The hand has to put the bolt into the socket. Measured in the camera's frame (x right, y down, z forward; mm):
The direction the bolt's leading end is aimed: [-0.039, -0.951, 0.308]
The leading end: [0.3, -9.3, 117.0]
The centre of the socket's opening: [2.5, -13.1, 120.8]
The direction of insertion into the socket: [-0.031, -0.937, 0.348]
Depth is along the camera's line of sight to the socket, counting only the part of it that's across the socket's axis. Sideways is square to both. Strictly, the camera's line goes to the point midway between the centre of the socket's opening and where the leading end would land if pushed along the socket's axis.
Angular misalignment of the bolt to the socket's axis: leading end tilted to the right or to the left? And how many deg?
0°

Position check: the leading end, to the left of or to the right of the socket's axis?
Left

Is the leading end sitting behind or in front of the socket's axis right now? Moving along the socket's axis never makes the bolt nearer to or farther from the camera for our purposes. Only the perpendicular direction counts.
In front

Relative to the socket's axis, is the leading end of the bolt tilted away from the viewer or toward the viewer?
Toward
